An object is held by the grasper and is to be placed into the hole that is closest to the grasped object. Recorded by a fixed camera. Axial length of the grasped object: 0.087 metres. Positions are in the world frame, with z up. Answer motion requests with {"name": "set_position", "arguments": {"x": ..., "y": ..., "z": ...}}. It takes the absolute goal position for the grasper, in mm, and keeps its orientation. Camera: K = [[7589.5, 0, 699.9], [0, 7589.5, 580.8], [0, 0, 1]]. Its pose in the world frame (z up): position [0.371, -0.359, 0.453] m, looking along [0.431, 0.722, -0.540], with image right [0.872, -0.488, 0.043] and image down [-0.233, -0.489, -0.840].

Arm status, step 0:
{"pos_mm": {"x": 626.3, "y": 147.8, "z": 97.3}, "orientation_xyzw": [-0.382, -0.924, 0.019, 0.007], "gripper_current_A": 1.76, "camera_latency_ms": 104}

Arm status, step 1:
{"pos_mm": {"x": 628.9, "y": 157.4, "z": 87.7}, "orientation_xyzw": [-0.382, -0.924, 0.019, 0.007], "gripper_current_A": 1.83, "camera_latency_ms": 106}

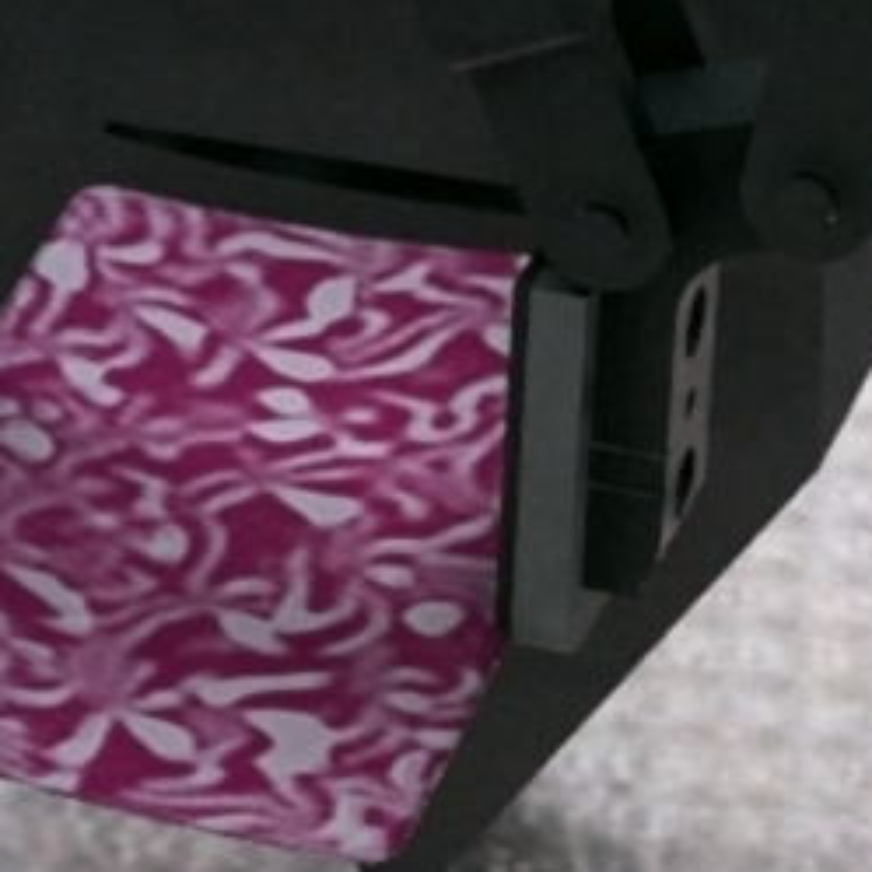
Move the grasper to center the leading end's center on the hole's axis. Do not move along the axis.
{"name": "set_position", "arguments": {"x": 626.1, "y": 160.2, "z": 82.5}}
